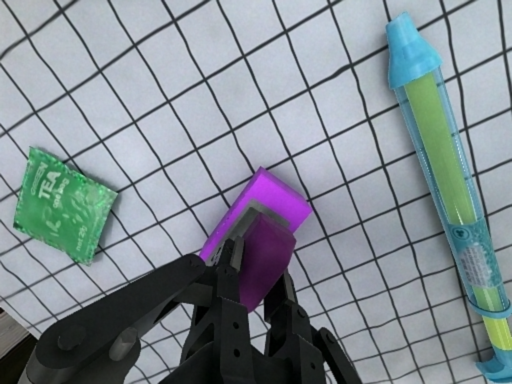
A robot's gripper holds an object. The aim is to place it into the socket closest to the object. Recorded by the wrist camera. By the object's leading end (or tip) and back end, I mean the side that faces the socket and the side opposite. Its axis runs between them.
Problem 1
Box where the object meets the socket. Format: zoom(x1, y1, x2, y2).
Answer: zoom(170, 150, 340, 320)
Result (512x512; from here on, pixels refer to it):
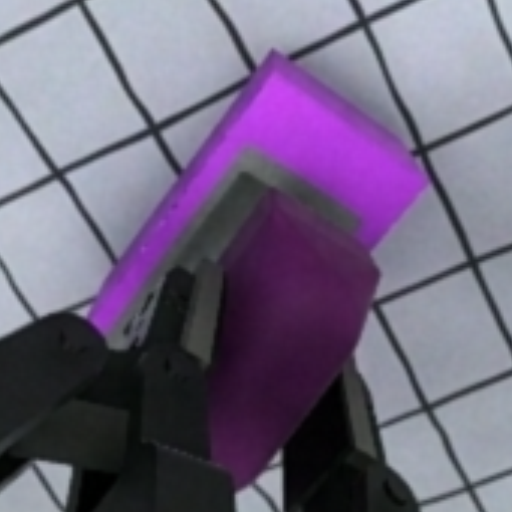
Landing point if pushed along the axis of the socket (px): x=254, y=279
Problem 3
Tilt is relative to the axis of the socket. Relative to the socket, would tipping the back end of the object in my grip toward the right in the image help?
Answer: No
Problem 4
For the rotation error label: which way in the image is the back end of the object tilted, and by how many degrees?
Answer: Right, 3.8°
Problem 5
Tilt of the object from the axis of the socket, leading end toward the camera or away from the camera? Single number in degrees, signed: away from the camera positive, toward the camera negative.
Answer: 6.2
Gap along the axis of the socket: 14.3 mm
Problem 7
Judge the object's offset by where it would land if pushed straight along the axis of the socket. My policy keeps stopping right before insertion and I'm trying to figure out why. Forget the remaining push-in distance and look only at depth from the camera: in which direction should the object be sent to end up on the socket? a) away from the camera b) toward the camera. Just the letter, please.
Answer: a
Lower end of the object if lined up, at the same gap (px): x=222, y=312
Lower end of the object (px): x=253, y=307
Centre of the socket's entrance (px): x=226, y=283
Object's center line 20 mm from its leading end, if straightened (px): x=250, y=356
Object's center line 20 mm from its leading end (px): x=257, y=348
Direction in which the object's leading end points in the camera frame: [-0.06, -0.18, 0.98]
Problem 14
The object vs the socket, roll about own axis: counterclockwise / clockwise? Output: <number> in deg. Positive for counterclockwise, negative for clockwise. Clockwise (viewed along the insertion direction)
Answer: 1.0
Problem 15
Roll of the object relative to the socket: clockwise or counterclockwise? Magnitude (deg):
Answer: Counterclockwise, 1.0 degrees
